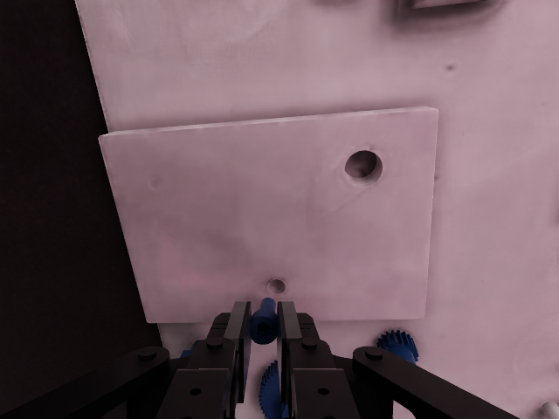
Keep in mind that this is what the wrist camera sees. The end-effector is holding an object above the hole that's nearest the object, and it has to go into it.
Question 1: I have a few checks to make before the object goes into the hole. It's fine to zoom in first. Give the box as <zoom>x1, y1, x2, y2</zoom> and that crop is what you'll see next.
<zoom>220, 270, 340, 390</zoom>
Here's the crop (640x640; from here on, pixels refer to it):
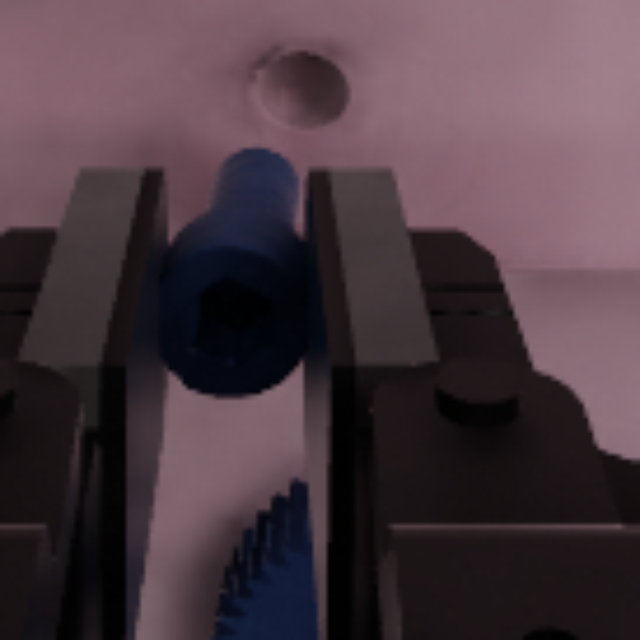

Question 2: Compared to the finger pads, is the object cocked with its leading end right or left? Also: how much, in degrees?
4° right

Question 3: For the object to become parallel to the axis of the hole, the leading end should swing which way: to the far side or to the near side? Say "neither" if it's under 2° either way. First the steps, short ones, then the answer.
Leading end at [257, 187]
20 mm back along its center line: [237, 285]
If it were straight, that would be at [227, 338]
The difference has a component of 49.6 px to the near side
At about 10.13 px/mm, that's 49.6 / 10.13 = 4.9 mm
Its rear end leans asin(4.9 / 20) = 14° that way, so its leading end points to the far side
Answer: Near side

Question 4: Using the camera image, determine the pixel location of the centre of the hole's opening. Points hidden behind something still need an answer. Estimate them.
[303, 92]

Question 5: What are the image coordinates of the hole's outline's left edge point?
[259, 84]

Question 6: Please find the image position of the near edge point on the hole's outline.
[310, 55]

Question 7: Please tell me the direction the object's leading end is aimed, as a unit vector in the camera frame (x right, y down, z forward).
[0.05, -0.12, 0.99]

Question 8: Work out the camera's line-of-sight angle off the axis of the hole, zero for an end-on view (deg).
34

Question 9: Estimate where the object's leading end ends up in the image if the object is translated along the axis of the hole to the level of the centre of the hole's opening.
[274, 102]
